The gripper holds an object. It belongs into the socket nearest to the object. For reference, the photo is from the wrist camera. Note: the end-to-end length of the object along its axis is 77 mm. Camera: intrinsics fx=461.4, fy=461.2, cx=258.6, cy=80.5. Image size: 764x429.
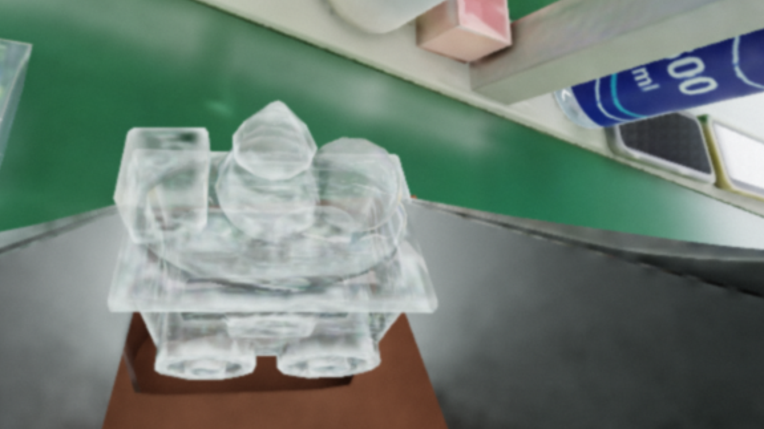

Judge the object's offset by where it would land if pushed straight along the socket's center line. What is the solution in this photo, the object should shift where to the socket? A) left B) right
A
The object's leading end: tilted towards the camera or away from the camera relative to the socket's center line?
Away
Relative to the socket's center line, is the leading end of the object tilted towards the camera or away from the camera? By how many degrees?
Away, 10°
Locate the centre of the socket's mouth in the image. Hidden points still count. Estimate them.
x=243, y=315
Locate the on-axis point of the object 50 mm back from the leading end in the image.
x=265, y=207
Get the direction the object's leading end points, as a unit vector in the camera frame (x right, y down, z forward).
[0.01, 0.70, 0.71]
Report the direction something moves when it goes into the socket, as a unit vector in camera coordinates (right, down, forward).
[0.06, 0.81, 0.58]
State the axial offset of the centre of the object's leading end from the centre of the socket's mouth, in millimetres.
3.8 mm
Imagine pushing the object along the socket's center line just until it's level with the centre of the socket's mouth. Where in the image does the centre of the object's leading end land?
x=265, y=313
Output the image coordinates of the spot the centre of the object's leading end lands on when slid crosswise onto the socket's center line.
x=242, y=308
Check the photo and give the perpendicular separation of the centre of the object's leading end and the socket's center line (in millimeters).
5.7 mm
